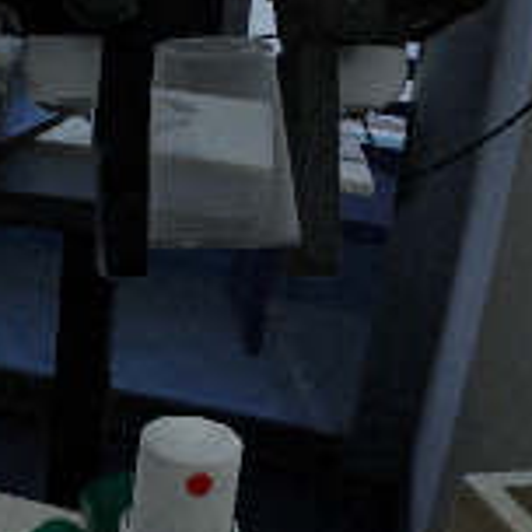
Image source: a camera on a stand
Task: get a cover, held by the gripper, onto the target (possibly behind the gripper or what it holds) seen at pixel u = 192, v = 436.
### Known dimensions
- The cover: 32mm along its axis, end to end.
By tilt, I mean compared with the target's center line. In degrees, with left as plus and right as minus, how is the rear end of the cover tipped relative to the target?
+8.3°
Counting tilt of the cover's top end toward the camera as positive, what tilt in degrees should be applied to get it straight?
12.0°
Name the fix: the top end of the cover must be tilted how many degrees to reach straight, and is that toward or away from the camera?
12.0 degrees toward the camera
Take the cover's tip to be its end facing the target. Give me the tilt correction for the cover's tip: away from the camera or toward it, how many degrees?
Away from the camera, 12.0°
